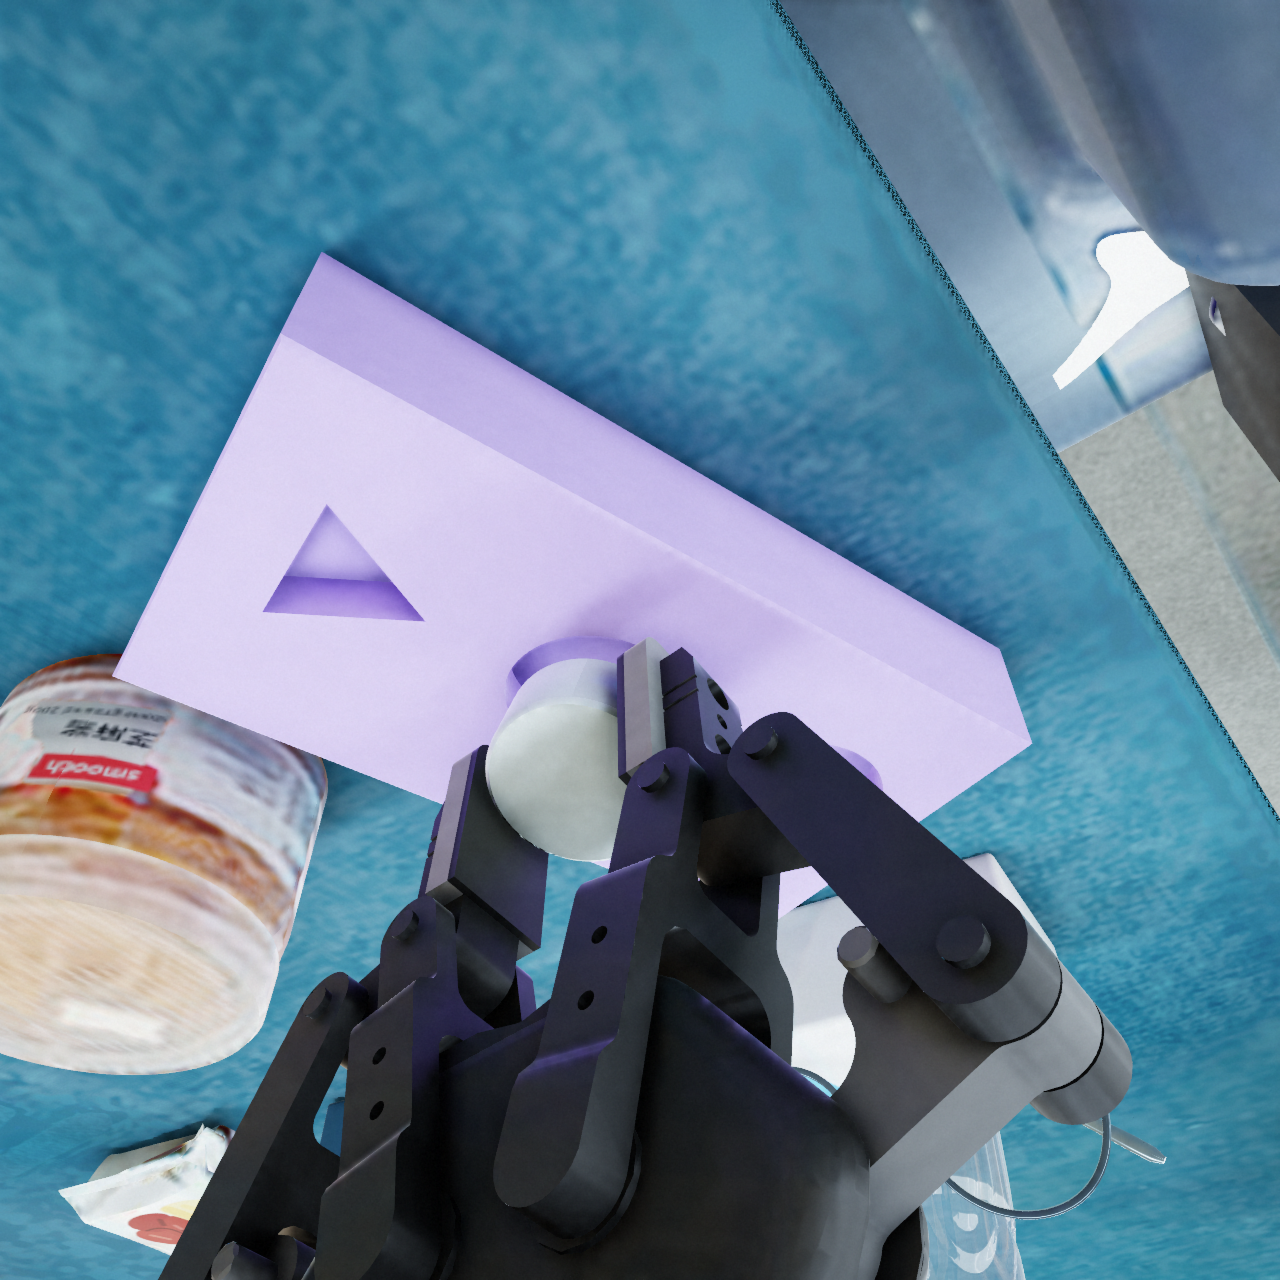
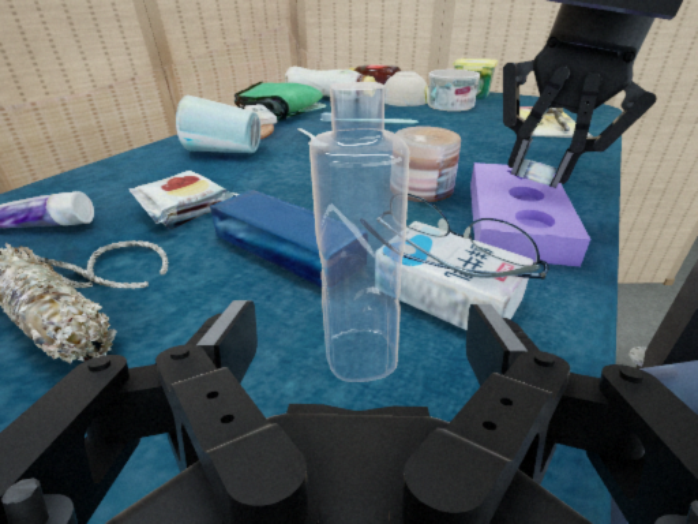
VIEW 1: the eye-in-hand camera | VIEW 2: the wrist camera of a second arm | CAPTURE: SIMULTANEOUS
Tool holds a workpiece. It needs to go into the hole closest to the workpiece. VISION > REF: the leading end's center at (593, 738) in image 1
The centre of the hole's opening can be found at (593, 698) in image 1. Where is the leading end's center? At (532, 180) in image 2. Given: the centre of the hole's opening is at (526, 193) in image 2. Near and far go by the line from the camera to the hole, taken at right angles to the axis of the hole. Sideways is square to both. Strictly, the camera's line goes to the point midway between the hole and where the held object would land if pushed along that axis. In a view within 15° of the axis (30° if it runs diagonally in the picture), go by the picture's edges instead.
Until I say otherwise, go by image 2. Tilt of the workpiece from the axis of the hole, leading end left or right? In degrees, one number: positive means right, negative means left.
-9

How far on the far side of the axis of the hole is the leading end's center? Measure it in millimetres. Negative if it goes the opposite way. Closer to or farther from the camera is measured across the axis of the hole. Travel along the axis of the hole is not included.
2.7

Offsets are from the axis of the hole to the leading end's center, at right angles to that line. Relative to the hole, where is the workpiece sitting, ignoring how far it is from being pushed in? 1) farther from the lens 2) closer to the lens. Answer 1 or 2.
1

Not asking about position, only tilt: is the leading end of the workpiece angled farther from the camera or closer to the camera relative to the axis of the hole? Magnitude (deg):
Closer, 21 degrees

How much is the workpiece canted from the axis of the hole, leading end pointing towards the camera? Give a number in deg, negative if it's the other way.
21

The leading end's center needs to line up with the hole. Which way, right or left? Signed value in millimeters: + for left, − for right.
3.2

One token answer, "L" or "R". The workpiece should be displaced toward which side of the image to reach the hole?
L
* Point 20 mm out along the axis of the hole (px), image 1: (590, 774)
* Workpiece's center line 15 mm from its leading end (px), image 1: (579, 775)
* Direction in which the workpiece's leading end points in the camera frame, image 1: [0.13, -0.37, 0.92]
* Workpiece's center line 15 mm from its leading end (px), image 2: (539, 166)
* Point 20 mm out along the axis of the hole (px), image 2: (530, 176)
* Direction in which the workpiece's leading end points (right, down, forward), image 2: [-0.28, 0.91, 0.31]
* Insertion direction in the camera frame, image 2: [0.01, 0.83, 0.56]
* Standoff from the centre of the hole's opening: 14.3 mm
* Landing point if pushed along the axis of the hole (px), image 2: (529, 193)
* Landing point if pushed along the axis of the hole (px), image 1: (595, 685)
